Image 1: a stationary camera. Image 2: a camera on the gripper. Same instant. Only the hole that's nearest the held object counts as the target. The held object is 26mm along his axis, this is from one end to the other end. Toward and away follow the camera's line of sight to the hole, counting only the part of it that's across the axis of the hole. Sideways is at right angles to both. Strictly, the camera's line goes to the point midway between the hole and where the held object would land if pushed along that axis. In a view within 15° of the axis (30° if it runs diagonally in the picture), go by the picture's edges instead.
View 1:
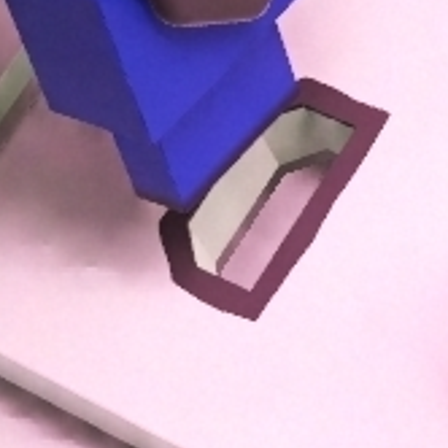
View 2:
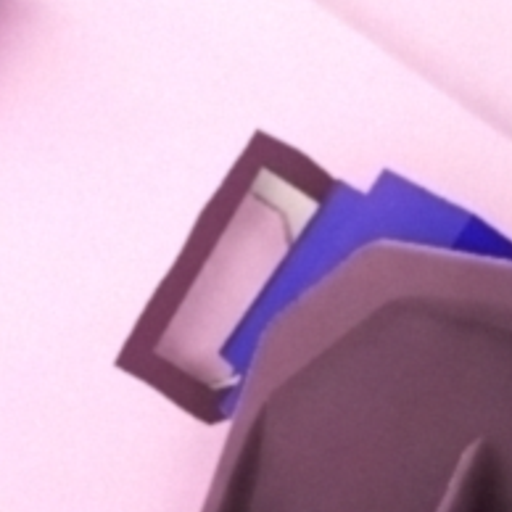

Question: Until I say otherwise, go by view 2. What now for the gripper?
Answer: Swing the held object's back end 18 deg toward the top of the picture and 4 deg away from the viewer, pivoting on its leading end. Shift the held object 1.2 mm toward the top of the picture and 2.1 mm toward the viewer. Then slide it straight in.

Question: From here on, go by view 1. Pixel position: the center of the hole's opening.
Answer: (261, 188)

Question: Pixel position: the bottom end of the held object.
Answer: (211, 141)

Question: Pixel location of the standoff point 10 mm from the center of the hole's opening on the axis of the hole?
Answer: (227, 134)

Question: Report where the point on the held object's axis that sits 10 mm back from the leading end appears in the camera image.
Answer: (179, 55)

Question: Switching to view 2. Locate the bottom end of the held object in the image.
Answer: (315, 289)

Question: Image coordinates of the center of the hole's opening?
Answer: (256, 285)

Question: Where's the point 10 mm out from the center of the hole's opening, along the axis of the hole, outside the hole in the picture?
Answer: (298, 277)

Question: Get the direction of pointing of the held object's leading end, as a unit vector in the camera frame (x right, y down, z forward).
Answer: [-0.43, -0.10, 0.90]

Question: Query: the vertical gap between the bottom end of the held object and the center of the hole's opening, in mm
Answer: 7.8 mm

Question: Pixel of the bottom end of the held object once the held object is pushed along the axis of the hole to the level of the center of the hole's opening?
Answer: (282, 295)

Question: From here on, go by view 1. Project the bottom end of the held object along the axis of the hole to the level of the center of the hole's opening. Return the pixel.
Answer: (237, 183)

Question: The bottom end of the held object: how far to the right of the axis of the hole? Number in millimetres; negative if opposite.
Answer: -1.6

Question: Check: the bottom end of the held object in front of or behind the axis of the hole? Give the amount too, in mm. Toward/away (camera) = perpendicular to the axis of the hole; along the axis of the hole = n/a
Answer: Behind, 1.8 mm
